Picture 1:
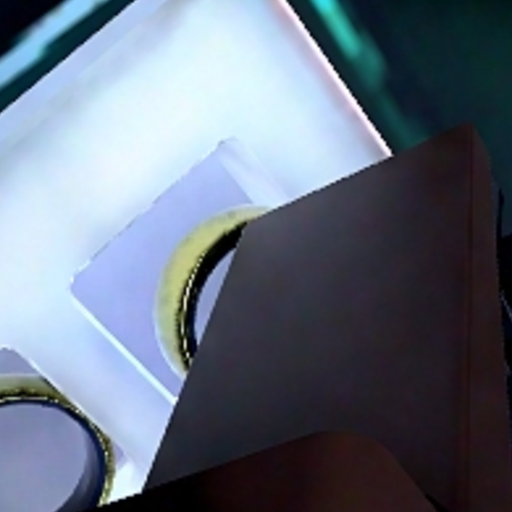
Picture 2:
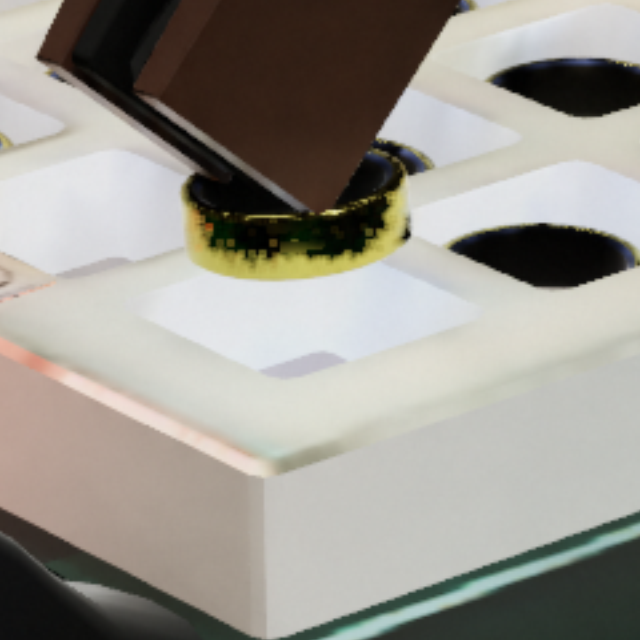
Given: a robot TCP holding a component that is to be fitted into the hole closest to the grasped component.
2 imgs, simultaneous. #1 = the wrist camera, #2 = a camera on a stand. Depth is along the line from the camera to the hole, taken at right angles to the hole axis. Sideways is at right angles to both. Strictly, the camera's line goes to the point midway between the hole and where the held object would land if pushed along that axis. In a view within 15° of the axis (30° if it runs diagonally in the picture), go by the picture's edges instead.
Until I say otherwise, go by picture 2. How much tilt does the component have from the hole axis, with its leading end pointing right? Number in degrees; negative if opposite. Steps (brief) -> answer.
Leading end at [299, 244]
10 mm back along its center line: [290, 152]
If it were straight, that would be at [297, 153]
The difference has a component of 7.5 px left
At about 9.83 px/mm, that's 7.5 / 9.83 = 0.8 mm
Its rear end leans asin(0.8 / 10) = 5° that way, so its leading end points right
Answer: 5
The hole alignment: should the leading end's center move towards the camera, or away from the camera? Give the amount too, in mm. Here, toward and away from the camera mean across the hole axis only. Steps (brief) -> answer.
Picture 2: leading end at [299, 244], hole at [303, 308]
Picture 1: leading end at [246, 301], hole at [221, 289]
Let g be the gap along the axis, d the offset away from picture 2's camera, and s the offset to the right in picture 2
s ≈ -0.3 mm
In picture 2 it looks 6.6 mm out along the axis: 0.92 g + 0.38 d = 6.6
In picture 1 it looks -0.1 mm across the axis (down is positive): 0.85 d + 0.53 s = -0.1
Solving: g = 7.1 mm, d = 0.1 mm
Answer: Towards, 0.1 mm
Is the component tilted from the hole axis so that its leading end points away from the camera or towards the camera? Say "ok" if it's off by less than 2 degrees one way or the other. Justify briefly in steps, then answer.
If it were straight, the component would be seen about 68° from end-on
It's seen about 71° from end-on
Its rear end leans 71 - 68 = 3° away from the camera, so its leading end points towards the camera
Answer: Towards
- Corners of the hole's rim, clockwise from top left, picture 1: [61, 288], [233, 131], [357, 289], [210, 437]
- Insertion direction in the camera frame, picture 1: [-0.48, -0.20, 0.85]
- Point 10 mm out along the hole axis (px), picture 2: [301, 218]
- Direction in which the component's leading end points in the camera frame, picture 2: [0.09, 0.94, 0.33]
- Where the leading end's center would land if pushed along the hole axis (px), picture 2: [300, 307]
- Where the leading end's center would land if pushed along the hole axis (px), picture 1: [224, 290]
